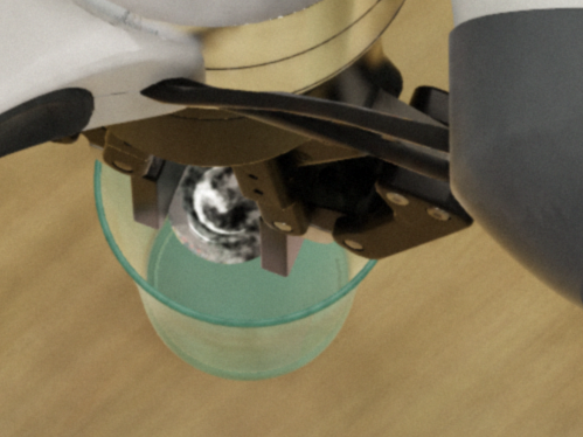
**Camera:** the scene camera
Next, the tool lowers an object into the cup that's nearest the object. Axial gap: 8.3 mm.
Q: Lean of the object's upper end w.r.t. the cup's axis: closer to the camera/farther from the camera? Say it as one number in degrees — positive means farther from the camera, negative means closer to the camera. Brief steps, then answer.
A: Bottom at [229, 205]
10 mm back along its center line: [228, 191]
If it were straight, that would be at [229, 191]
The difference has a component of 0.1 px farther from the camera
At about 3.78 px/mm, that's 0.1 / 3.78 = 0.0 mm
Its upper end leans asin(0.0 / 10) = 0° that way
=> 0
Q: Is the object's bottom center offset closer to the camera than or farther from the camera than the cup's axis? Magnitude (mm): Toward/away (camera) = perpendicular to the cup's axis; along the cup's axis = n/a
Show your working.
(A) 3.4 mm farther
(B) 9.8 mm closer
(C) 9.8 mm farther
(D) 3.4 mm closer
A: Bottom at [229, 205], cup at [248, 179]
Gap along the axis ≈ 8.3 mm
Pushed straight in, it lands at [229, 216]
Its miss has a component of 36.4 px closer to the camera
Scale that way ≈ 3.72 px/mm
Offset = 36.4 / 3.72 = 9.8 mm
=> B
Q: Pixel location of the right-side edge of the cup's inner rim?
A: [395, 179]
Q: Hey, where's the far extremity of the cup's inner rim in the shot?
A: [247, 42]
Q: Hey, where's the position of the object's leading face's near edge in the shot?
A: [229, 264]
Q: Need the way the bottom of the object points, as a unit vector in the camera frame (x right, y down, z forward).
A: [0.01, 0.31, 0.95]
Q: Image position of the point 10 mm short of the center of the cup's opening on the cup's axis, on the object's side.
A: [248, 166]
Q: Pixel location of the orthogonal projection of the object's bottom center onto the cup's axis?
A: [248, 168]
